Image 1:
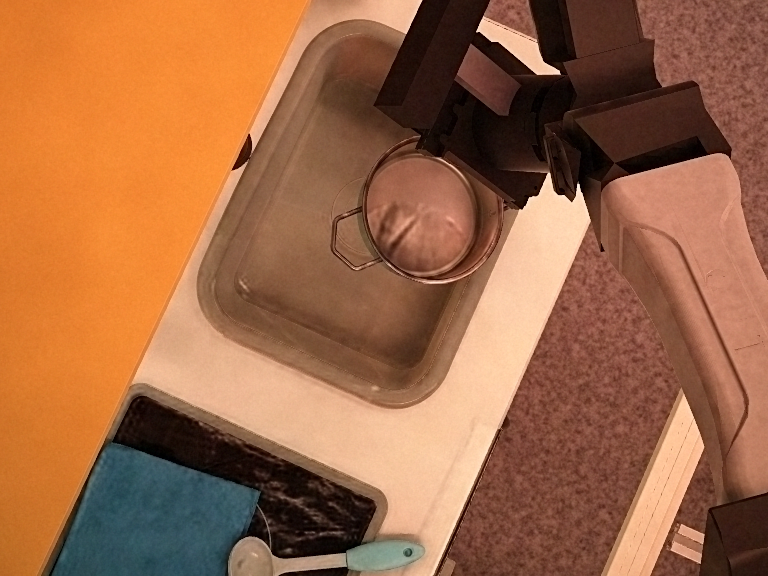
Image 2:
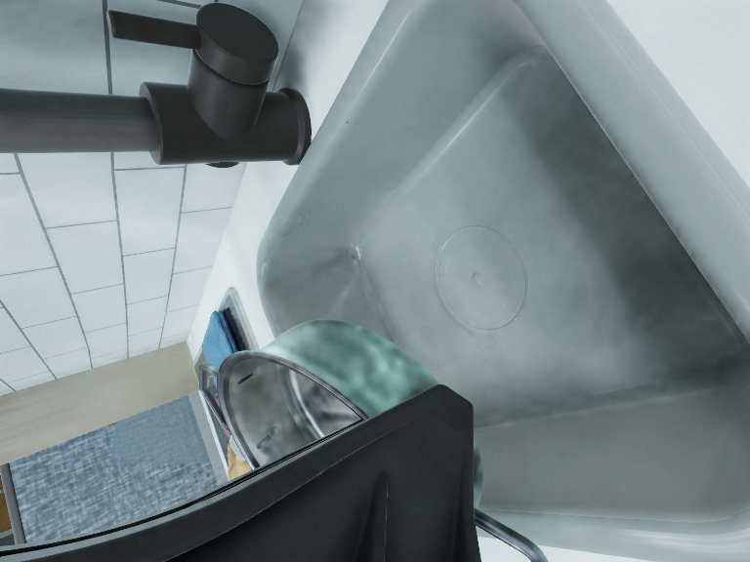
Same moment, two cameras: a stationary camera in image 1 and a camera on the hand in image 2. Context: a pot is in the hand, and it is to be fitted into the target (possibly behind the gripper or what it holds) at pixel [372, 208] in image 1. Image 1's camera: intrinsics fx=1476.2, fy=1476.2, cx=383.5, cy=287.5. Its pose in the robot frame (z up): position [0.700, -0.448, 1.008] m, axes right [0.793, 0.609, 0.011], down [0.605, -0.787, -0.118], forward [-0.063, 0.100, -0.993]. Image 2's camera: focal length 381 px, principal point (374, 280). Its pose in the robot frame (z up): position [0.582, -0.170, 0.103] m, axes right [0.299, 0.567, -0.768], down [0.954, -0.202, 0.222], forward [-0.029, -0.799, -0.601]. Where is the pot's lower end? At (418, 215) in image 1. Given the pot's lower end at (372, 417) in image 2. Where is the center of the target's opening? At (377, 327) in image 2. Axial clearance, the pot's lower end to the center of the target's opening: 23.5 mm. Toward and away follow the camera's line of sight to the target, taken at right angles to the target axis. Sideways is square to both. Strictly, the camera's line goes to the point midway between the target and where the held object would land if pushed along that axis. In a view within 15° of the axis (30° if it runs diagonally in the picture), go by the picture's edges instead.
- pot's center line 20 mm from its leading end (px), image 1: (428, 211)
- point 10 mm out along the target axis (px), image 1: (373, 205)
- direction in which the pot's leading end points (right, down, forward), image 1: [-0.31, 0.08, 0.95]
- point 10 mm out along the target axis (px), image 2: (360, 333)
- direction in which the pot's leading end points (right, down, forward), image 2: [0.57, -0.42, 0.70]
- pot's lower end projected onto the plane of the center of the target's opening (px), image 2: (415, 392)
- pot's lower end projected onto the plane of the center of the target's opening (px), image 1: (417, 220)
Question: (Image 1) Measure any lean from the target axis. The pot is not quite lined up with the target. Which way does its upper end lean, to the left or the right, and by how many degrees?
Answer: To the right, 17°
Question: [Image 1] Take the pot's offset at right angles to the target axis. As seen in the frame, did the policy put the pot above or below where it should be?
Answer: Below
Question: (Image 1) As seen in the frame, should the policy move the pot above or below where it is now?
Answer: Above
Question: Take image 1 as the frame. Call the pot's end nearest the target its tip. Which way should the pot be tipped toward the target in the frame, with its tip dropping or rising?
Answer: dropping
